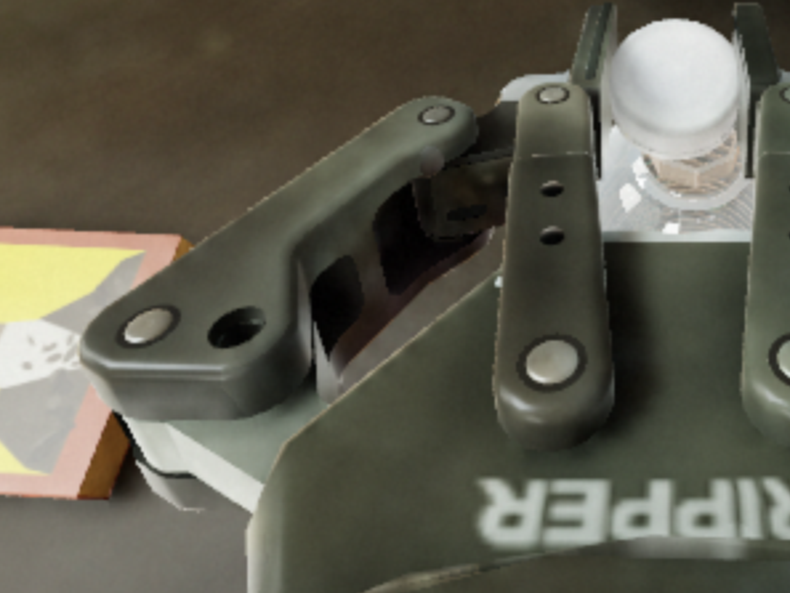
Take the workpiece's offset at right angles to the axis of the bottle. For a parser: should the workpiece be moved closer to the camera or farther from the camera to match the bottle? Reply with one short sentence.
It should be moved closer to the camera.
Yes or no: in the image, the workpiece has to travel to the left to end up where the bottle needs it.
No
